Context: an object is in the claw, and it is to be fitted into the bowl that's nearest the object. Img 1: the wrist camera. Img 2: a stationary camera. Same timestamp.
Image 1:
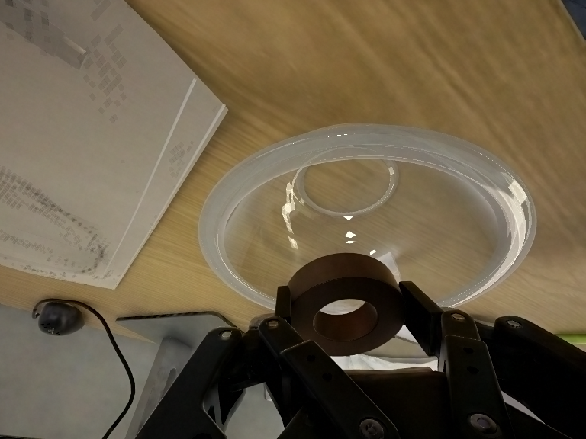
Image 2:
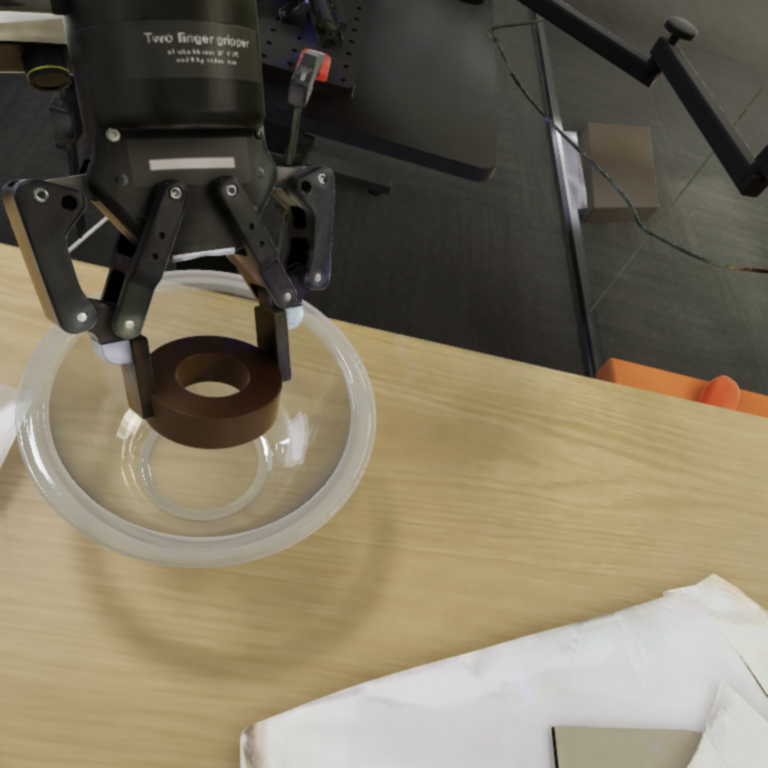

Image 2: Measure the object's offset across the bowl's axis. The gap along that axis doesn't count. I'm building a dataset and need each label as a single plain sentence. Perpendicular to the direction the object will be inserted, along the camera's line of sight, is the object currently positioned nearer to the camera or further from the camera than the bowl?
It is positioned nearer to the camera.
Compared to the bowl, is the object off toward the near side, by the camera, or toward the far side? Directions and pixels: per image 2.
Toward the near side, 13.0 mm.
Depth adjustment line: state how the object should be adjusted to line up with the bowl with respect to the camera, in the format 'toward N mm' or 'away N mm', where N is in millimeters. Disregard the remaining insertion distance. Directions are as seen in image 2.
away 13.0 mm
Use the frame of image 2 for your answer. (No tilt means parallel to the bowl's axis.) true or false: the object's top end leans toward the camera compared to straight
false
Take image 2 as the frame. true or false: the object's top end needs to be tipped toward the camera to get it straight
true
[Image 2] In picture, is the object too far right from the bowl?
Yes
